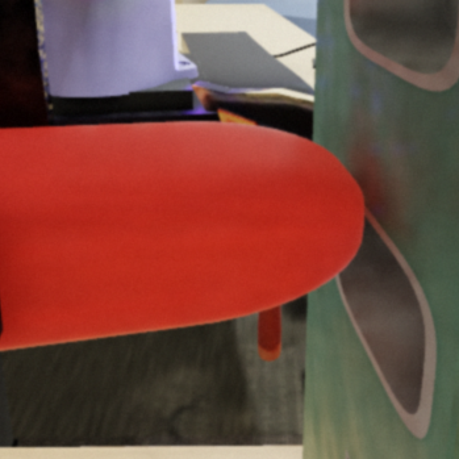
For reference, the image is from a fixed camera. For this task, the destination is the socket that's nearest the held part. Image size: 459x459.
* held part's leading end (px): [349, 196]
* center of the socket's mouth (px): [372, 290]
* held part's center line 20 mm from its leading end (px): [216, 206]
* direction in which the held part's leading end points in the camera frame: [0.98, -0.06, 0.19]
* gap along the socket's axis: 2.5 mm
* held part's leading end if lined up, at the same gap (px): [355, 292]
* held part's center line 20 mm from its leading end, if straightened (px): [216, 204]
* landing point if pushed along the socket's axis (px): [366, 195]

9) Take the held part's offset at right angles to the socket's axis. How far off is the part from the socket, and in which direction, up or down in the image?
14.1 mm up

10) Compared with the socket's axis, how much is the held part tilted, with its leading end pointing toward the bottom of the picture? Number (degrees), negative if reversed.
-1
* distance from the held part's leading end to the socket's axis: 14.2 mm
